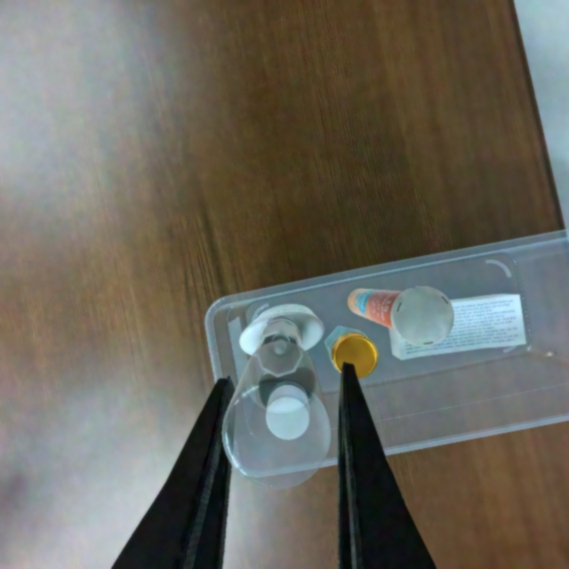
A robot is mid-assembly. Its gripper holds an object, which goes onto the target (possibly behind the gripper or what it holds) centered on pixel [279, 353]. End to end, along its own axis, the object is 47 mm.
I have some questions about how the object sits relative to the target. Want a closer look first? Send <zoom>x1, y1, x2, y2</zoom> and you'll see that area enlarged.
<zoom>180, 290, 370, 480</zoom>
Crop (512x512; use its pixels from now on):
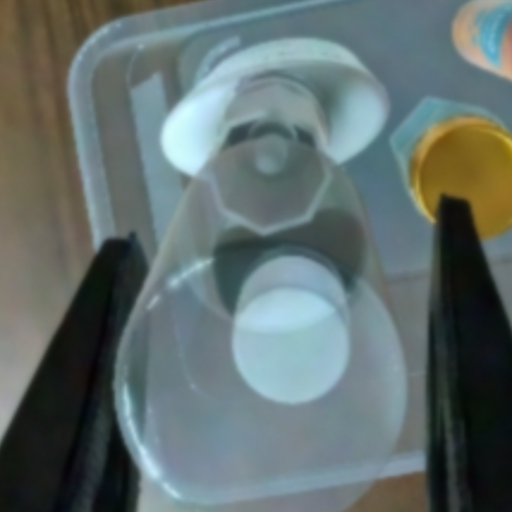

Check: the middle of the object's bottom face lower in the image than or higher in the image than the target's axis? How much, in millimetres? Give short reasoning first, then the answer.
Leading end at x=272, y=234, target at x=268, y=171
Gap along the axis ≈ 29.3 mm
Pushed straight on, it lands at x=276, y=185
Its miss has a component of 14.4 px toward the bottom of the picture
Scale that way ≈ 4.95 px/mm
Offset = 14.4 / 4.95 = 2.9 mm
=> Lower, 2.9 mm

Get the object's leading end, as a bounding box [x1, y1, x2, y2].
[175, 137, 369, 331]

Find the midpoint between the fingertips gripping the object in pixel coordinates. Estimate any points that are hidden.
x=276, y=264

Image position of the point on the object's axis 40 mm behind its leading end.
x=262, y=359

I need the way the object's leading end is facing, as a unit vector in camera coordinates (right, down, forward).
[0.01, 0.00, 1.00]

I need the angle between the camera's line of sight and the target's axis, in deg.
14 degrees

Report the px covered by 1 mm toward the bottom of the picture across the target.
5.0

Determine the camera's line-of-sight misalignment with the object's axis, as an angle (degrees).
19 degrees

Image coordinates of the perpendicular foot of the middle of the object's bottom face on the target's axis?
x=262, y=216

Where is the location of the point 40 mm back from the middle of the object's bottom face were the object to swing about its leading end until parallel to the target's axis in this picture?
x=261, y=359
